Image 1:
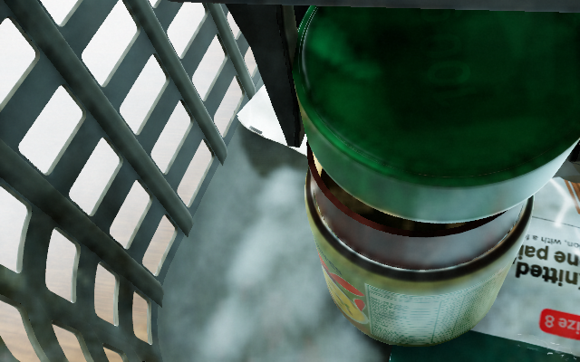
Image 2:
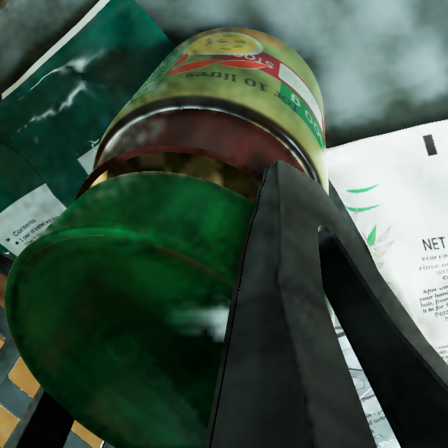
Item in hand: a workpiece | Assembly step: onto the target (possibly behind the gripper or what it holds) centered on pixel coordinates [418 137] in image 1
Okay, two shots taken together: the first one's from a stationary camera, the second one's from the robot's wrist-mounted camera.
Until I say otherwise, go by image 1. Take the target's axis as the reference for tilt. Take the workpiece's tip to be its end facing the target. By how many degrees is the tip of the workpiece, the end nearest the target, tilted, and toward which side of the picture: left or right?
3° to the left
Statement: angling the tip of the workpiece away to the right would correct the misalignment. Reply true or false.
true
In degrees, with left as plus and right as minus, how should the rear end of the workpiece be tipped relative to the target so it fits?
+3°
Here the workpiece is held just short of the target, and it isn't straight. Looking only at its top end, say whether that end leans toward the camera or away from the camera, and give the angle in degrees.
Toward the camera, 7°
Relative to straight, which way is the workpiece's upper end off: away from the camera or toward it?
Its upper end is off toward the camera.
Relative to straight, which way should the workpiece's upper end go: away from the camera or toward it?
Its upper end should go away from the camera.
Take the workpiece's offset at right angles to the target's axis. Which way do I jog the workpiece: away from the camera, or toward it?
toward
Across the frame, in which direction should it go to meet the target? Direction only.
left
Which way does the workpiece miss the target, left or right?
right
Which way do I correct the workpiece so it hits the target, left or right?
left
